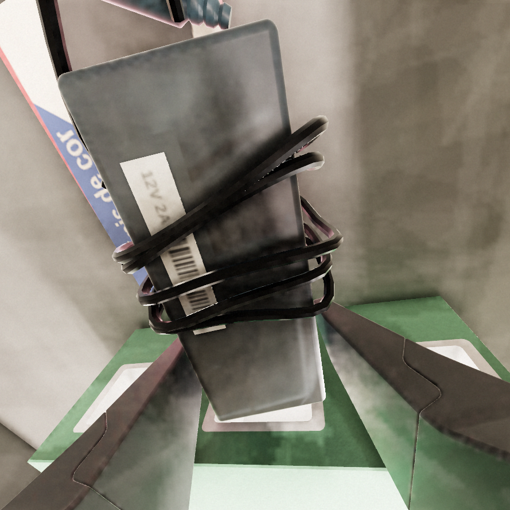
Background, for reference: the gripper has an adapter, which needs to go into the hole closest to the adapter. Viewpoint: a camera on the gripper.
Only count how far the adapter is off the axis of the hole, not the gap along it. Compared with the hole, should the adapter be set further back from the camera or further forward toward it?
Further back
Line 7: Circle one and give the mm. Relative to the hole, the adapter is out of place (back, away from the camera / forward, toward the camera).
Forward, toward the camera, 6 mm
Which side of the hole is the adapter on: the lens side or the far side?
the lens side
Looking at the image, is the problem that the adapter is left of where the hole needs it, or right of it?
It's right of it.
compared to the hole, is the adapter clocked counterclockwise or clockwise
counterclockwise
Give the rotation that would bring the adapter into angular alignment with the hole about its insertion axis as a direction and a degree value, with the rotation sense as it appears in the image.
clockwise 11 deg
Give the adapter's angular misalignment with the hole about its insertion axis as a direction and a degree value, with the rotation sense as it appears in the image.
anticlockwise 11 deg
